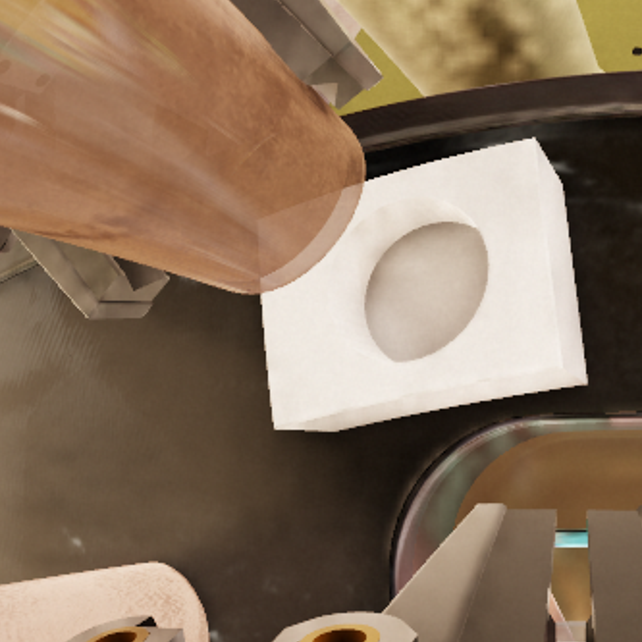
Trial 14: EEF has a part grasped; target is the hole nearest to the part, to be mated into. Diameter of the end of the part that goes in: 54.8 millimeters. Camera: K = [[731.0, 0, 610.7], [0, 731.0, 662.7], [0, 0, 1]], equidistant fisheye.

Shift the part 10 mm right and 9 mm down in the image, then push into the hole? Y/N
No. Swing the part's tail end 4.8° right and 7.8° down in the image, pivoting on its leading end. Then make that move, and guide it straight in.
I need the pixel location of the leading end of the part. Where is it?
(283, 205)
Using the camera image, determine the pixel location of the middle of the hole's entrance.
(404, 277)
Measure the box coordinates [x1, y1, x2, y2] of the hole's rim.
[328, 197, 488, 362]
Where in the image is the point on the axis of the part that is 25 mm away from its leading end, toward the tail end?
(222, 167)
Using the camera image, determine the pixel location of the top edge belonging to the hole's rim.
(407, 198)
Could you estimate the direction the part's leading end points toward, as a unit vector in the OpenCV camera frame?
[0.22, -0.13, 0.97]
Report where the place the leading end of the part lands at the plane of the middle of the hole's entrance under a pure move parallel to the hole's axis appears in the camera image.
(378, 256)
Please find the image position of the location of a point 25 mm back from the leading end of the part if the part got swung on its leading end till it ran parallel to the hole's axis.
(227, 177)
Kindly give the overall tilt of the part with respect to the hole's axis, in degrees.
9.2
